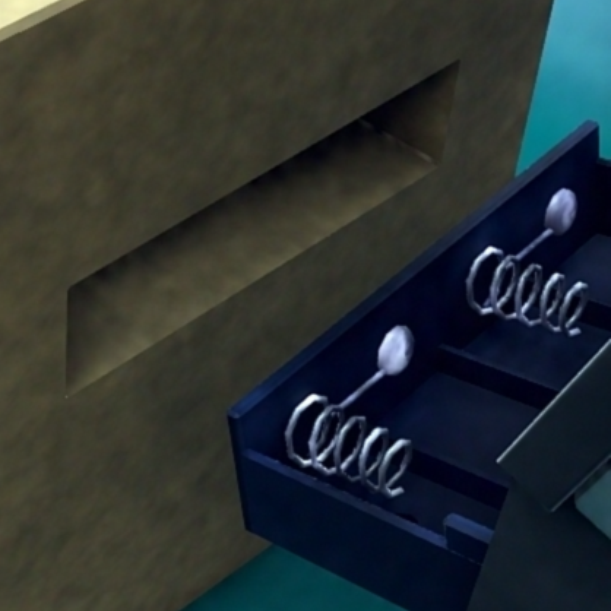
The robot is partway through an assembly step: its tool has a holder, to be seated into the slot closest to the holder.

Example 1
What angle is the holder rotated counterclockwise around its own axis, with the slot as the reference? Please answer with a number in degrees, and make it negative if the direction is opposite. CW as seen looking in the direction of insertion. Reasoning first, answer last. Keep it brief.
Across its leading end, its midline runs from (414, 250) to (423, 369)
Matched to the slot, that would run from (415, 249) to (422, 370)
So it's rolled about 2° counterclockwise
Answer: +2

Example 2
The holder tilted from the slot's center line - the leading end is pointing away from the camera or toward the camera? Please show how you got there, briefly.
If it were straight, the holder would be seen about 66° from end-on
It's seen about 60° from end-on
Its back end leans 66 - 60 = 6° toward the camera, so its leading end points away from the camera
Answer: Away

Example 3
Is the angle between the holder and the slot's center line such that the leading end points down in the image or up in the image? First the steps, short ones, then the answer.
Leading end at (419, 311)
10 mm back along its center line: (502, 340)
If it were straight, that would be at (496, 359)
The difference has a component of 19.4 px up in the image
At about 9.81 px/mm, that's 19.4 / 9.81 = 2.0 mm
Its back end leans asin(2.0 / 10) = 12° that way, so its leading end points down in the image
Answer: Down

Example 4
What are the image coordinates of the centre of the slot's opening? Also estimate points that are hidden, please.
(271, 221)

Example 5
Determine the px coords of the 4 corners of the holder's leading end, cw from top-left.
(218, 407), (581, 115), (584, 231), (237, 528)

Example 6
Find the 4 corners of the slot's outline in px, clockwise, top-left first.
(67, 288), (461, 57), (440, 165), (65, 399)

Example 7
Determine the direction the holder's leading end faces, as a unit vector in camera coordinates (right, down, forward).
[-0.62, -0.28, 0.73]

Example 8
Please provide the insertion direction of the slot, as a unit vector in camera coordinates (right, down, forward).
[-0.60, -0.48, 0.63]

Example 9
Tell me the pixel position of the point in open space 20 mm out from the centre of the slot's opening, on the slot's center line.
(411, 308)

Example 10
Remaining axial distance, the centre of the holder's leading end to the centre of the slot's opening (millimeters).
21.1 mm

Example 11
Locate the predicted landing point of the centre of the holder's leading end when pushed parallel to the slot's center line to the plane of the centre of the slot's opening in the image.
(271, 218)
